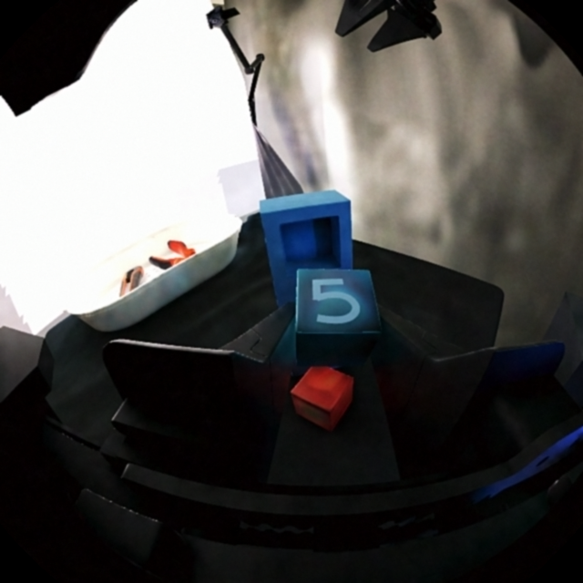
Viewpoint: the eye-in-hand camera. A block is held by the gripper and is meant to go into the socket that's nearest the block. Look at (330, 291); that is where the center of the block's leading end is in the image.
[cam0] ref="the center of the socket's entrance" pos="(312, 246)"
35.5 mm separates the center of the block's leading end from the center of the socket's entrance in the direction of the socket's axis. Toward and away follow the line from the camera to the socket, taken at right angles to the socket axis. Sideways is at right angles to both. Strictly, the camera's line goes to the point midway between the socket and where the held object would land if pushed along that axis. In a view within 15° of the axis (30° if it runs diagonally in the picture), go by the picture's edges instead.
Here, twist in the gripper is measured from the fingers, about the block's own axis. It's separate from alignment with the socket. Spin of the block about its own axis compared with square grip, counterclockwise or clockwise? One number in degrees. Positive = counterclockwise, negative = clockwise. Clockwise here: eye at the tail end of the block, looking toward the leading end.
-1

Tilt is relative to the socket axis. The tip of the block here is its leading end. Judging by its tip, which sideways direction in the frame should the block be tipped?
Left

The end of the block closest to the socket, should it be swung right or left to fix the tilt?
It should be swung left.

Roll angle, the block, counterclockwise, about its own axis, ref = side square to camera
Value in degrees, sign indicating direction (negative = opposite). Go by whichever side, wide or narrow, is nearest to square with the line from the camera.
-9

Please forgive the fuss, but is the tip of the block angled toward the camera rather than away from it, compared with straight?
Yes

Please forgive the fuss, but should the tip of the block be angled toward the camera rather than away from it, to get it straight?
No

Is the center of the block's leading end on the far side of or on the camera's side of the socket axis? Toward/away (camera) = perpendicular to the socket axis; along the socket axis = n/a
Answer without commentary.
far side

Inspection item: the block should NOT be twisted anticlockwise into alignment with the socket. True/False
False

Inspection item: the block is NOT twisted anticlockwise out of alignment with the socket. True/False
True
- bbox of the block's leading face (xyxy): [297, 268, 369, 310]
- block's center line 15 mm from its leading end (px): (332, 319)
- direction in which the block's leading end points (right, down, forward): [0.03, -0.77, 0.63]
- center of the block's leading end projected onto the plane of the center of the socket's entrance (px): (314, 257)
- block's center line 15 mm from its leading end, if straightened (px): (340, 312)
